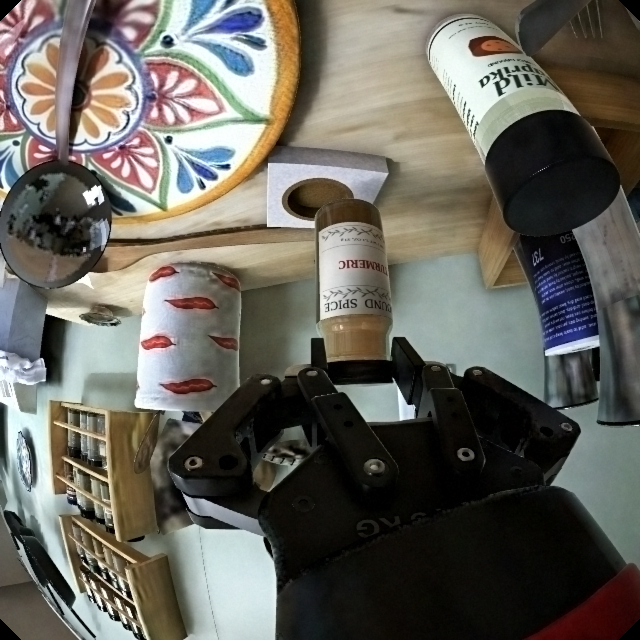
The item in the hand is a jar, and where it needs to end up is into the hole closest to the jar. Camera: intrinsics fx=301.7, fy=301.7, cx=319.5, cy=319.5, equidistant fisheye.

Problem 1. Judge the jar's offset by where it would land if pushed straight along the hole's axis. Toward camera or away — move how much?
15.9 mm away from the camera.

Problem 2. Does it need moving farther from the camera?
Yes.

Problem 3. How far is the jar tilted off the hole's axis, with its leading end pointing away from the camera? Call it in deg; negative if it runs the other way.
0

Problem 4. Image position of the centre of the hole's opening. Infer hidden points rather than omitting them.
[317, 201]

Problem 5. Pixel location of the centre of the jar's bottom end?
[347, 216]

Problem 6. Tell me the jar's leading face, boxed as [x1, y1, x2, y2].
[315, 196, 380, 233]

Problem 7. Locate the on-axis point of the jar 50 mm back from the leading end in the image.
[352, 283]

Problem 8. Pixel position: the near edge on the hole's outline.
[315, 182]

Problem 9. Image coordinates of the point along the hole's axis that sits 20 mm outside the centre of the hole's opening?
[318, 222]

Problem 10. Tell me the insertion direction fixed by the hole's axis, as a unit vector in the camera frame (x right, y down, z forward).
[-0.04, -0.96, 0.26]

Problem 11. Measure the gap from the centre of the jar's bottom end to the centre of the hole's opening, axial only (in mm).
27.3 mm

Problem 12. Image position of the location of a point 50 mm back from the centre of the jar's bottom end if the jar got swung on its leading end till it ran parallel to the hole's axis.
[354, 283]

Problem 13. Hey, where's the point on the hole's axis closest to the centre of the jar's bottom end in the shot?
[319, 230]

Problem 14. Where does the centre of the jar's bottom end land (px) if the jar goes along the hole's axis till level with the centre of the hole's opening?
[344, 186]
